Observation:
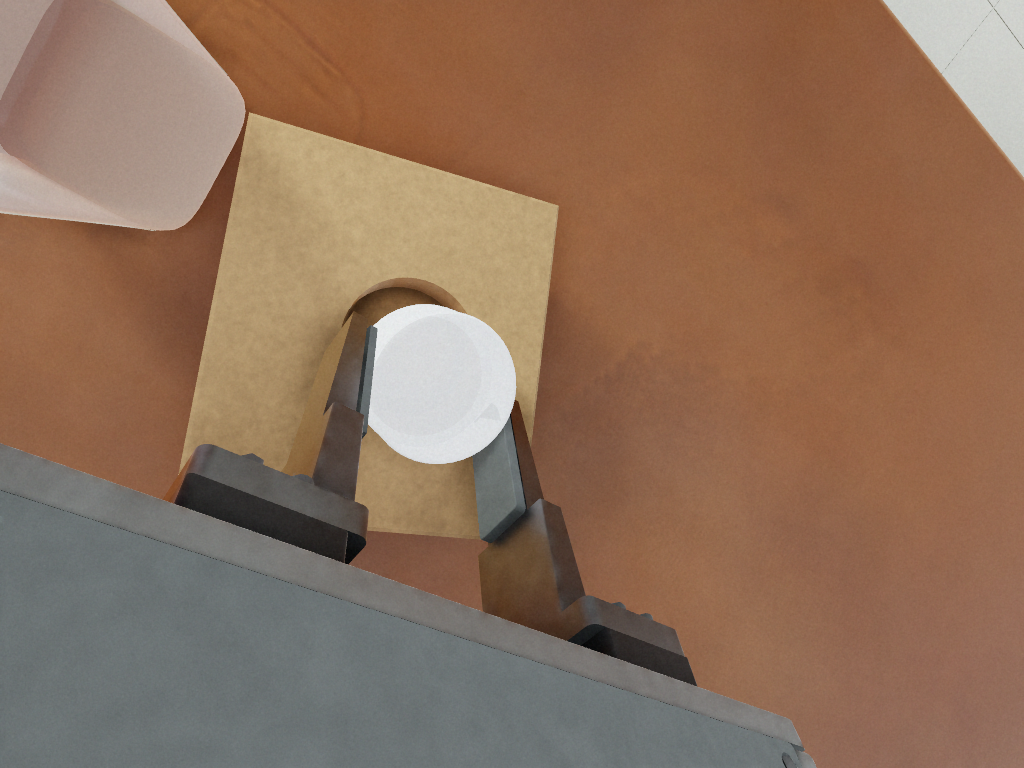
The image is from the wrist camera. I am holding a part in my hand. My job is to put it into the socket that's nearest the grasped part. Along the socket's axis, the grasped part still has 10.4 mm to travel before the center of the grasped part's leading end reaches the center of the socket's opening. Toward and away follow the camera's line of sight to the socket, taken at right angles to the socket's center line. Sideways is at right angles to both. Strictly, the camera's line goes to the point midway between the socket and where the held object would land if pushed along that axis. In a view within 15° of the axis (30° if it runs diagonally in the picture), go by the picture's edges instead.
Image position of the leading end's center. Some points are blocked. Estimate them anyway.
(424, 376)
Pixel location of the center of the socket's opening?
(411, 345)
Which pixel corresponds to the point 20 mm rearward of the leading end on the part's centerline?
(446, 390)
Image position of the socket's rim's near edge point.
(347, 376)
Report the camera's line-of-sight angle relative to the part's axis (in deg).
19°
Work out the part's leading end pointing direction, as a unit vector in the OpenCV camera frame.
[-0.40, -0.18, 0.90]
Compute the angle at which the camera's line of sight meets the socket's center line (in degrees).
16°
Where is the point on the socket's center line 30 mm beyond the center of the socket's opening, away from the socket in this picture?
(439, 328)
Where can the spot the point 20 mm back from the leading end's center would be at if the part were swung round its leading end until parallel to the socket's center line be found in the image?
(445, 368)
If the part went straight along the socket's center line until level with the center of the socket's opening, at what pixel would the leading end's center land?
(415, 380)
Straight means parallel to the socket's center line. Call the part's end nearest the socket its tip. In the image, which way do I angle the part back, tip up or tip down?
Tip down
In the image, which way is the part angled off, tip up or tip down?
Tip up
